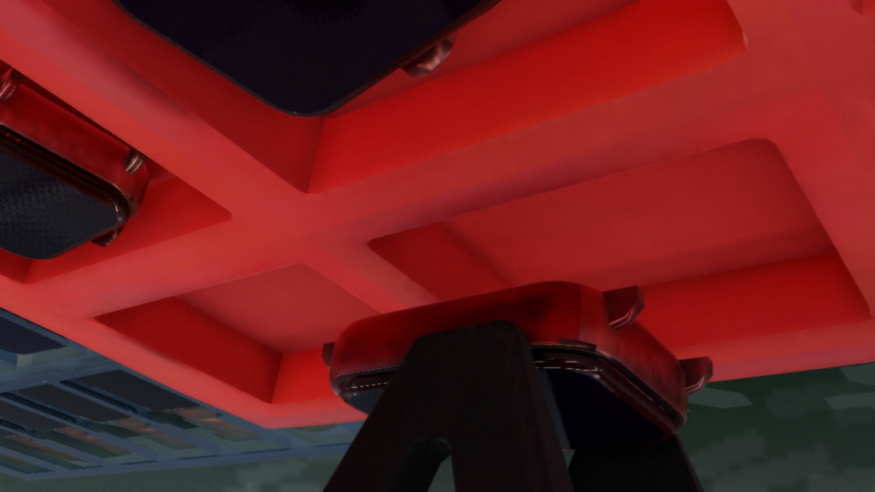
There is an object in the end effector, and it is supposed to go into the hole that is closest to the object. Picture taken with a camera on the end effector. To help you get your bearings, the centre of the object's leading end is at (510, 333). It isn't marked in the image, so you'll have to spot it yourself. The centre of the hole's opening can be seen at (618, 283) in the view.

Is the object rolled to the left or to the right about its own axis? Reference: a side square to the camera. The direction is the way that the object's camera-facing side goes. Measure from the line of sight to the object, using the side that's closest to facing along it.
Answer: left
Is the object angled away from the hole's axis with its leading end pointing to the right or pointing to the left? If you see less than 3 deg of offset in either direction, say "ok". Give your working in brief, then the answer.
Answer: Leading end at (510, 333)
10 mm back along its center line: (504, 398)
If it were straight, that would be at (504, 398)
The difference has a component of 0.5 px to the right
At about 7.18 px/mm, that's 0.5 / 7.18 = 0.1 mm
Its back end leans asin(0.1 / 10) = 1° that way, so its leading end points to the left
So: ok
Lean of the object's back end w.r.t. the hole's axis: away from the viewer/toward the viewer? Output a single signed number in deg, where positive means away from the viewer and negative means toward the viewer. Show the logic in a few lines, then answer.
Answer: If it were straight, the object would be seen about 66° from end-on
It's seen about 66° from end-on
Its back end leans 66 - 66 = 0°
So: 0
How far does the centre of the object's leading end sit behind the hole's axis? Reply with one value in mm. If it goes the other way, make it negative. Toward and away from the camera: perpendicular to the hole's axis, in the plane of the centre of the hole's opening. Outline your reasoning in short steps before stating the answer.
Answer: Leading end at (510, 333), hole at (618, 283)
Gap along the axis ≈ 16.1 mm
Pushed straight in, it lands at (519, 237)
Its miss has a component of 39.0 px toward the viewer
Scale that way ≈ 3.06 px/mm
Offset = 39.0 / 3.06 = 12.7 mm
So: -12.7
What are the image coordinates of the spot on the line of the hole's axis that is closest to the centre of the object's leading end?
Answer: (616, 375)
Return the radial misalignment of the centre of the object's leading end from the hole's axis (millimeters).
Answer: 20.5 mm
